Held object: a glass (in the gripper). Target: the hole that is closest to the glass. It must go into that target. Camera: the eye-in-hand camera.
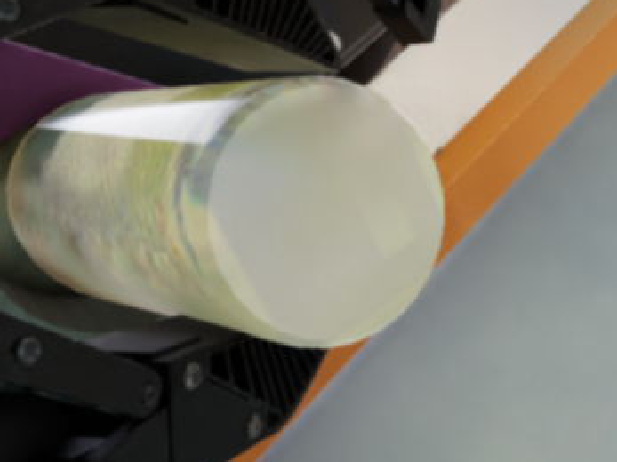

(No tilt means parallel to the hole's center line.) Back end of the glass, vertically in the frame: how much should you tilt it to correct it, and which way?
11°, down

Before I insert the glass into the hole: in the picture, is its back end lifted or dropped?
Lifted

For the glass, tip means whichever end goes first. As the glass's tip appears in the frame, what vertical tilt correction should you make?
Tip tilted up

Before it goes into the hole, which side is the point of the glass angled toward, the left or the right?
It's angled toward the left.

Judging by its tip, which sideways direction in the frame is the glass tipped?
Left

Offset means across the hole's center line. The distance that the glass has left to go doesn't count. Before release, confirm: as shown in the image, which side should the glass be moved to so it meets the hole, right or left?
Left

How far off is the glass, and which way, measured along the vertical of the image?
12.4 mm toward the top

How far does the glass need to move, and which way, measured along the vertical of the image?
12.4 mm toward the bottom

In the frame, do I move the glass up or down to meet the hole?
down
